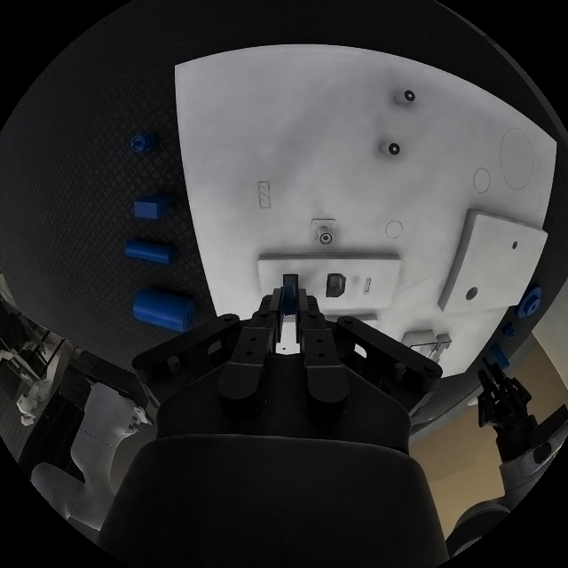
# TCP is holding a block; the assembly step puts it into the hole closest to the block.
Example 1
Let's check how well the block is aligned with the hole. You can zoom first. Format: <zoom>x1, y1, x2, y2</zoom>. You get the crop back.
<zoom>240, 250, 340, 350</zoom>
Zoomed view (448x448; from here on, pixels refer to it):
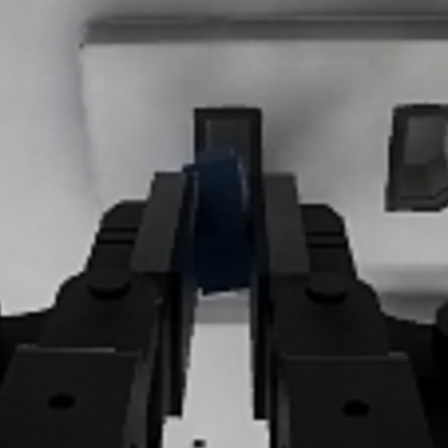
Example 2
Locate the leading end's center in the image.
(225, 197)
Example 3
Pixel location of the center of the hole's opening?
(228, 164)
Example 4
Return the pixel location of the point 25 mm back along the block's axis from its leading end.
(222, 260)
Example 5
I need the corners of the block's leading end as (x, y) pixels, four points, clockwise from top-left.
(195, 152), (232, 144), (254, 241), (218, 248)
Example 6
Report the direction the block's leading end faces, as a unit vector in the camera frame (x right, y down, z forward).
[0.04, -0.33, 0.94]
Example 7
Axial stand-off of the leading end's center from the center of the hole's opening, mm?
9.9 mm
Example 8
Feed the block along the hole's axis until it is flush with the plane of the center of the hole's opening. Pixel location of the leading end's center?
(226, 164)
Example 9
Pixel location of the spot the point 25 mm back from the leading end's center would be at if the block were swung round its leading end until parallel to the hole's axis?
(221, 295)
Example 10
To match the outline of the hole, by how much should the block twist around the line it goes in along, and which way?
Clockwise, 11°.
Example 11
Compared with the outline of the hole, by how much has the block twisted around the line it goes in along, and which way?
Anticlockwise, 11°.
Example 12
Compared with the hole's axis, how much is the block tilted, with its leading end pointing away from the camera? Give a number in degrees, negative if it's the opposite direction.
15
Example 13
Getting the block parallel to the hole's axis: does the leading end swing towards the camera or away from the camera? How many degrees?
Towards, 15 deg
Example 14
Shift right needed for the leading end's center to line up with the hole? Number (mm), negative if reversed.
0.4
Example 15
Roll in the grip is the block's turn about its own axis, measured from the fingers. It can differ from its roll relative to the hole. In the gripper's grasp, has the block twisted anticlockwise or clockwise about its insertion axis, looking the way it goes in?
Anticlockwise
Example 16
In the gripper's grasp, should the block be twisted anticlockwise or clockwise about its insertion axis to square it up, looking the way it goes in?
Clockwise
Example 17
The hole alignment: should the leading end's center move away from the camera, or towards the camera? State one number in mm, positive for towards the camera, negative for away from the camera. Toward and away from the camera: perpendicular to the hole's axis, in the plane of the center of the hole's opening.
0.1
